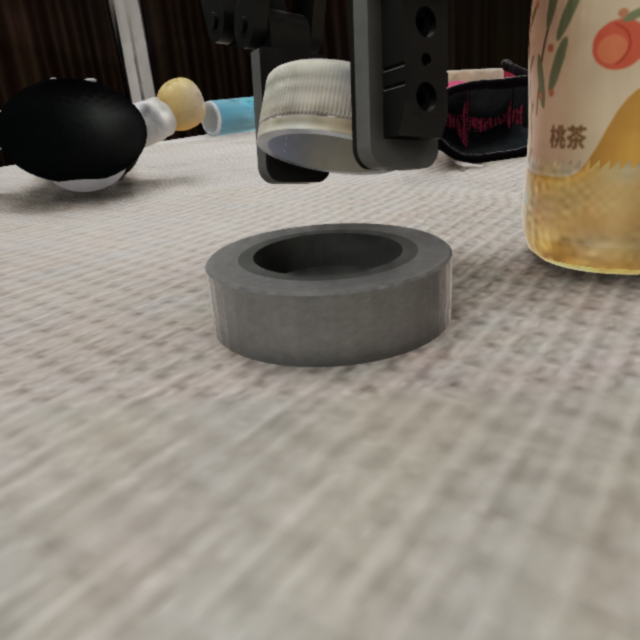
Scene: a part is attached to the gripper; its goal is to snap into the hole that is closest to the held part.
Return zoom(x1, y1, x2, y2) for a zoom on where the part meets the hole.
zoom(220, 60, 480, 320)
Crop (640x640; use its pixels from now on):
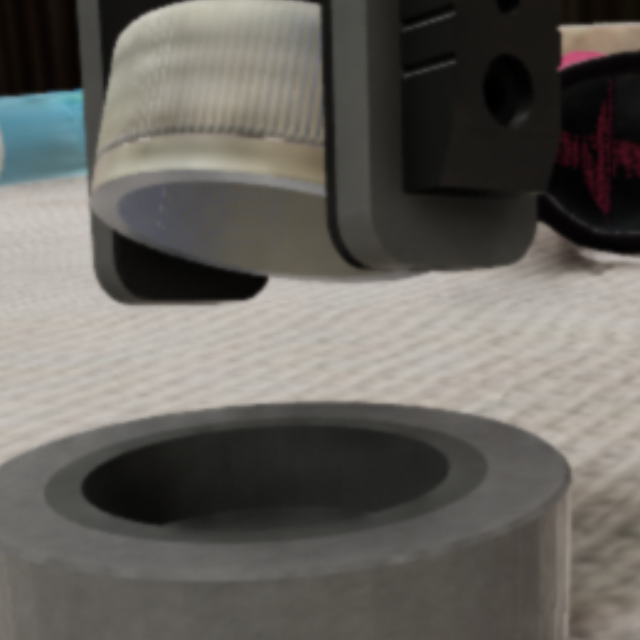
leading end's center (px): (270, 233)
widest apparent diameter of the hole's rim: 368 px
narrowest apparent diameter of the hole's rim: 102 px
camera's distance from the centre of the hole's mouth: 17.0 cm
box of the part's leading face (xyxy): [89, 170, 452, 283]
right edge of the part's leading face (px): (450, 258)
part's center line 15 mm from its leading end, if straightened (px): (262, 88)
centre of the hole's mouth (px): (264, 471)
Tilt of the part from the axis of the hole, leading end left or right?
left
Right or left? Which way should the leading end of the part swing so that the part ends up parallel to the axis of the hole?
right
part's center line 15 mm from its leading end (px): (289, 98)
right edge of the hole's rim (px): (448, 460)
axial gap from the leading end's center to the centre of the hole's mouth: 26.0 mm
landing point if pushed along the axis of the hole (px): (283, 462)
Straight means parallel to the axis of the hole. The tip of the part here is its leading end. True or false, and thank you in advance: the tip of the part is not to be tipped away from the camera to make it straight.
False
